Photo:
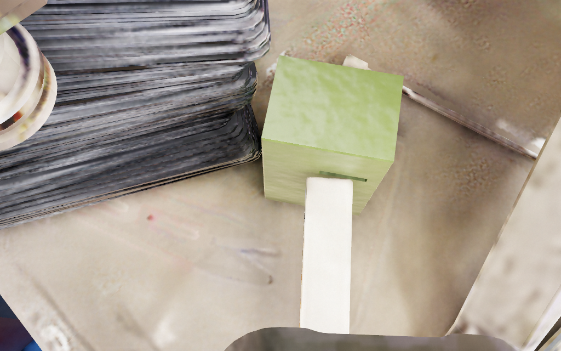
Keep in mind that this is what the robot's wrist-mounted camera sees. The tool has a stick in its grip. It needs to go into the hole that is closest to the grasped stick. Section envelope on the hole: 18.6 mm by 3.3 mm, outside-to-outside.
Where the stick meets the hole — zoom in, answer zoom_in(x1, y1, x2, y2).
zoom_in(220, 100, 430, 310)
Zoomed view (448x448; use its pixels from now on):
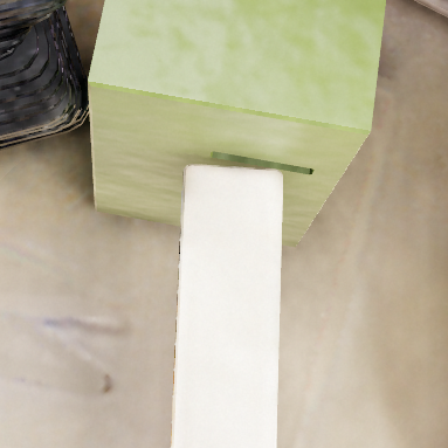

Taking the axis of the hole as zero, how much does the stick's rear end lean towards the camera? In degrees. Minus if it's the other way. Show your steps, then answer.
If it were straight, the stick would be seen about 70° from end-on
It's seen about 79° from end-on
Its rear end leans 79 - 70 = 9° away from the camera, so its leading end points towards the camera
Answer: -9

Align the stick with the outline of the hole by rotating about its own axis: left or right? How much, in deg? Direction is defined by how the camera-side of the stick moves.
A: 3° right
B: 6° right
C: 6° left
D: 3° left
D
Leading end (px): [233, 167]
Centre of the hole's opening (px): [261, 163]
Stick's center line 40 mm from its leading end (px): [225, 394]
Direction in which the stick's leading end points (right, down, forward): [0.05, -0.98, 0.20]
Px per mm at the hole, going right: 5.6
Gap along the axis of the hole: 1.7 mm
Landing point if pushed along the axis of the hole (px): [234, 158]
